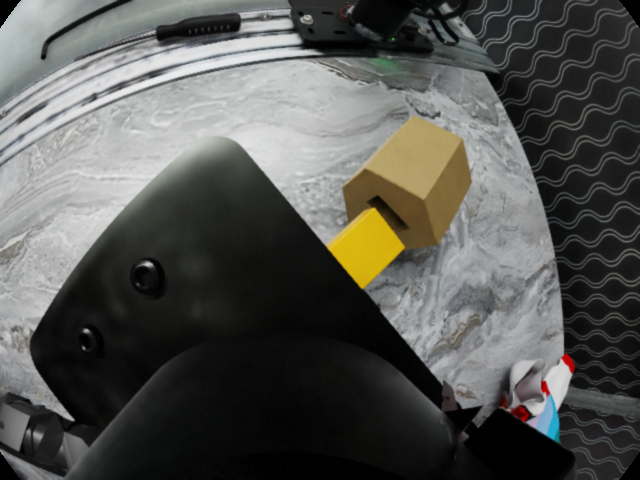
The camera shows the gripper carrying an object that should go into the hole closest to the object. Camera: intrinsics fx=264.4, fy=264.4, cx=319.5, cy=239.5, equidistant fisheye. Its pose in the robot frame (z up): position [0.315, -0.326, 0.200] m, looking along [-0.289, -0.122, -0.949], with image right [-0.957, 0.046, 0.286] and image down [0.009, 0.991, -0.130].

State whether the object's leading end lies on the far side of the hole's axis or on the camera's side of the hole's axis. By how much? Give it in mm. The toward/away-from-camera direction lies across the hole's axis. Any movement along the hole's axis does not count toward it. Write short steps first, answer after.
Leading end at (385, 228), hole at (388, 214)
Gap along the axis ≈ 17.1 mm
Pushed straight in, it lands at (400, 206)
Its miss has a component of 14.2 px towards the camera
Scale that way ≈ 0.88 px/mm
Offset = 14.2 / 0.88 = 16.1 mm
So: Camera's side, 16.1 mm
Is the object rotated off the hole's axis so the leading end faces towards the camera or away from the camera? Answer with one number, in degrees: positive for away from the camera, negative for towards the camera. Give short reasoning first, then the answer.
If it were straight, the object would be seen about 62° from end-on
It's seen about 70° from end-on
Its back end leans 70 - 62 = 8° away from the camera, so its leading end points towards the camera
So: -8
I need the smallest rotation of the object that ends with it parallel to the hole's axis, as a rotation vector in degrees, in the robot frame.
[7, -6, 7]
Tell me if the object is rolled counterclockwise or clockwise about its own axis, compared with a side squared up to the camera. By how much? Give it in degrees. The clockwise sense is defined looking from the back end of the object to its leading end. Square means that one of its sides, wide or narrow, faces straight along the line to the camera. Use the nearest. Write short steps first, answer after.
Across its leading end, its midline runs from (369, 208) to (400, 247)
Square to the camera, that would run from (367, 209) to (402, 246)
So it's rolled about 15° clockwise
So: Clockwise, 15°
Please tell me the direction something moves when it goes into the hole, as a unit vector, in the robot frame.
[-0.69, -0.73, 0.00]
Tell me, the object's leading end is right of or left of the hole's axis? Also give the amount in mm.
Right, 3.3 mm
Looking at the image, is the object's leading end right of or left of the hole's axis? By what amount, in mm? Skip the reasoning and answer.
Right, 3.3 mm
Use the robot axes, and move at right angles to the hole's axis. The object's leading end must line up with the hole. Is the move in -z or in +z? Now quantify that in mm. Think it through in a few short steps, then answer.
Move right ≈ -3.3 mm, along [-0.69, 0.66, 0.29]
Move away from the camera ≈ 16.2 mm, along [-0.21, 0.20, -0.96]
z: -3.3 × 0.29 + 16.2 × -0.96 = -16.5 mm
So: -z, 16.5 mm
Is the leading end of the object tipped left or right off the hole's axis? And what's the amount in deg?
Right, 9°
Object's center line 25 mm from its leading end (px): (352, 259)
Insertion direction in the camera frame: [0.62, -0.73, 0.29]
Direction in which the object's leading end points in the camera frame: [0.74, -0.66, 0.14]
